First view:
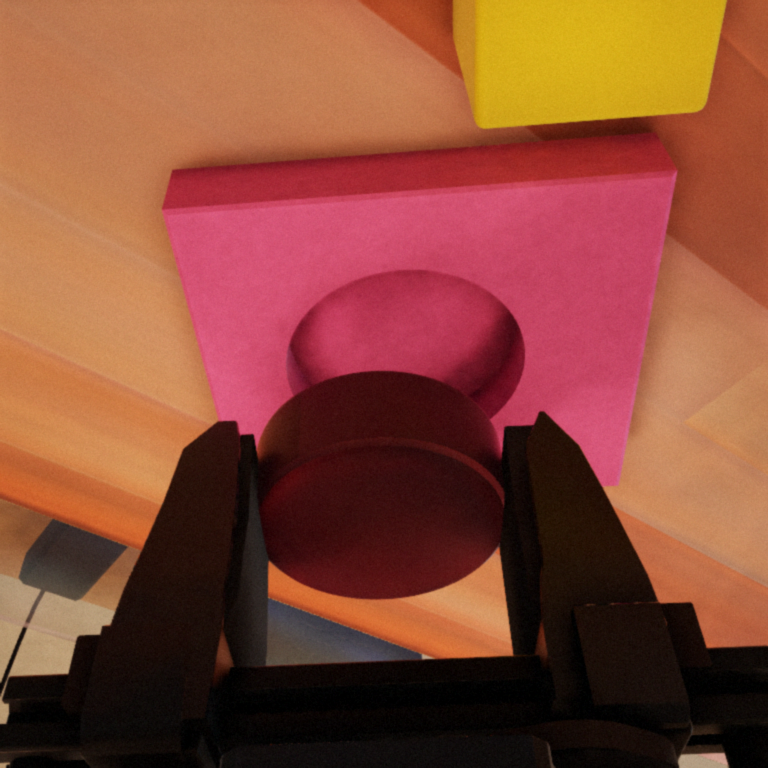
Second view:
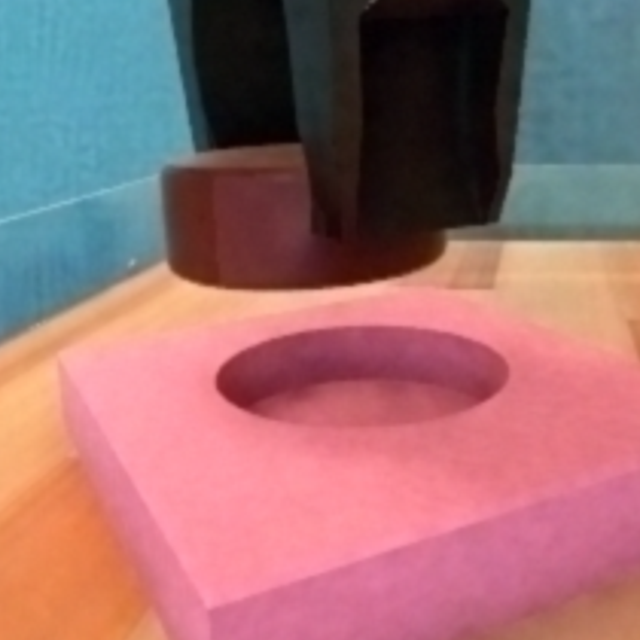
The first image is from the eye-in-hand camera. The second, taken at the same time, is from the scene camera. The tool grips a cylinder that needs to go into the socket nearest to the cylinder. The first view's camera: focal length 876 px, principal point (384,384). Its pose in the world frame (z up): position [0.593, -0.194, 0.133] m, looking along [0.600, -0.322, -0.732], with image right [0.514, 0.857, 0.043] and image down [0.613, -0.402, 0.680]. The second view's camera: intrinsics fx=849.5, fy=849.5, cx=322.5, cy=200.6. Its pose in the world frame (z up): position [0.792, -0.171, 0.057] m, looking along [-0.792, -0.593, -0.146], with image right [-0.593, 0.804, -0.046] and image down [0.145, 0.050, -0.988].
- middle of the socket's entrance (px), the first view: (405,367)
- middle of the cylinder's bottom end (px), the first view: (378,454)
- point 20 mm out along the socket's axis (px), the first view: (413,447)
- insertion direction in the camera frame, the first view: [-0.04, -0.68, 0.73]
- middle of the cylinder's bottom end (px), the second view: (307,260)
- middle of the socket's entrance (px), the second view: (361,368)
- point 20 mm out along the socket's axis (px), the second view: (355,238)
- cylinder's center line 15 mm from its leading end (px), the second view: (301,162)
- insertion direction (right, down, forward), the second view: [0.05, 0.99, 0.15]
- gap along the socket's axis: 16.3 mm
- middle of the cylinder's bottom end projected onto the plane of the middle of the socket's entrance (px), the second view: (312,363)
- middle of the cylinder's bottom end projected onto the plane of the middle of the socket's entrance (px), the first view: (375,390)
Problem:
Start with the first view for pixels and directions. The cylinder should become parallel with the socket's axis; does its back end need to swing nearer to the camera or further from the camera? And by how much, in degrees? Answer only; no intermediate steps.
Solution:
0 degrees
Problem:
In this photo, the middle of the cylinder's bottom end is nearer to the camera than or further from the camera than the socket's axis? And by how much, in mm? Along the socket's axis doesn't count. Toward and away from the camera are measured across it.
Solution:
further, 5.3 mm
